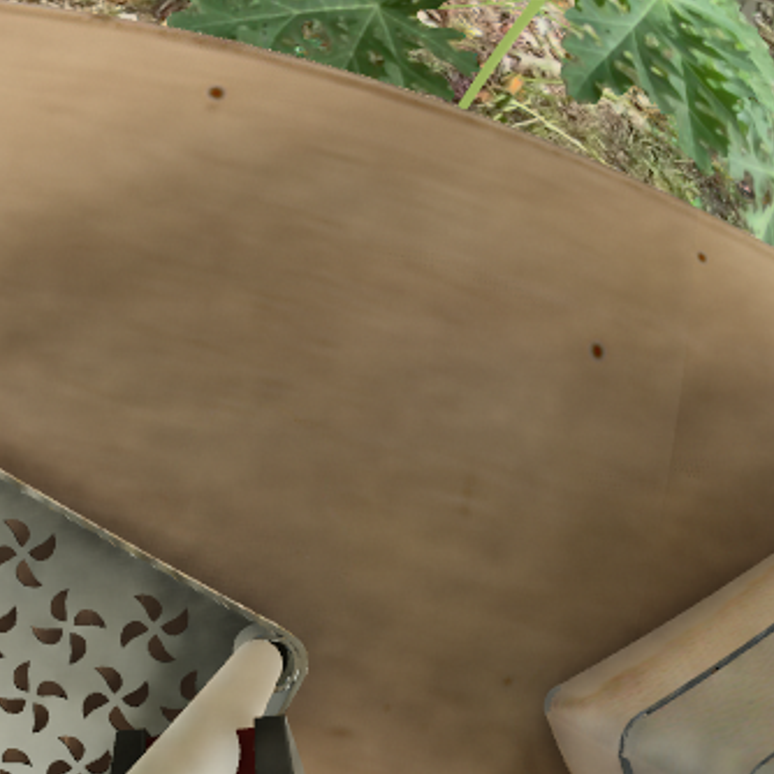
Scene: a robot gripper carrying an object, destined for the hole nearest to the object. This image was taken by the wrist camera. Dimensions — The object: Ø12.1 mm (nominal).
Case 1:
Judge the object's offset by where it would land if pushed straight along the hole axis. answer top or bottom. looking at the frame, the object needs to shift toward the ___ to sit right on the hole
bottom
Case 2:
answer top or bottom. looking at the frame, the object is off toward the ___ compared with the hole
top
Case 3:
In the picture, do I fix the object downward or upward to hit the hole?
Fix it downward in the picture.
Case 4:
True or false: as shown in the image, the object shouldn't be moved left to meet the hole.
True
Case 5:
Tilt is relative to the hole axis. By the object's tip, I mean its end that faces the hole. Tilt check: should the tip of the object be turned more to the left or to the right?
left
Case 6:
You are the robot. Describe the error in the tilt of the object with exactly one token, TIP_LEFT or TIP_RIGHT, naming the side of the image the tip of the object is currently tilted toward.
TIP_RIGHT
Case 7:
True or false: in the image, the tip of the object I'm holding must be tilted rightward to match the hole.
False
